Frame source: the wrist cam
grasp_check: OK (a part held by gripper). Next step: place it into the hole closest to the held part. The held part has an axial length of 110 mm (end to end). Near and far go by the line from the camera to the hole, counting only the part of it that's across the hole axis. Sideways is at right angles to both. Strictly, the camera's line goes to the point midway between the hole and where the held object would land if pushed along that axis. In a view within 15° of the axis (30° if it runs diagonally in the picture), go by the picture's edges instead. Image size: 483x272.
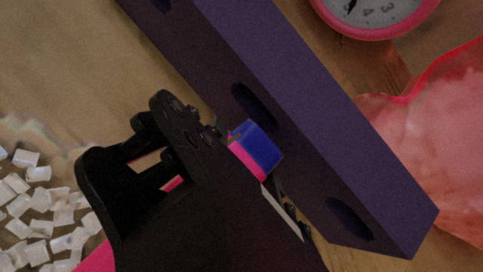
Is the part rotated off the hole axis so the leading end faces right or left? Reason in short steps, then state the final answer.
Leading end at (265, 138)
10 mm back along its center line: (249, 153)
If it were straight, that would be at (251, 153)
The difference has a component of 0.7 px left
At about 2.31 px/mm, that's 0.7 / 2.31 = 0.3 mm
Its tail end leans asin(0.3 / 10) = 2° that way, so its leading end points right
Answer: right
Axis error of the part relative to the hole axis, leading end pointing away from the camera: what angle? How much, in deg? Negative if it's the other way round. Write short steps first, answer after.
If it were straight, the part would be seen about 64° from end-on
It's seen about 79° from end-on
Its tail end leans 79 - 64 = 15° away from the camera, so its leading end points towards the camera
Answer: -15
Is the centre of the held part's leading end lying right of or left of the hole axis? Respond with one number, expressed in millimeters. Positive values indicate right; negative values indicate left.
12.8
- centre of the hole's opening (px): (254, 108)
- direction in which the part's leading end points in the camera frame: [0.72, -0.68, 0.15]
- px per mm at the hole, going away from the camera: 1.0
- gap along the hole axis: 6.3 mm
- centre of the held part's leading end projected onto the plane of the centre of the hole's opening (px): (274, 129)
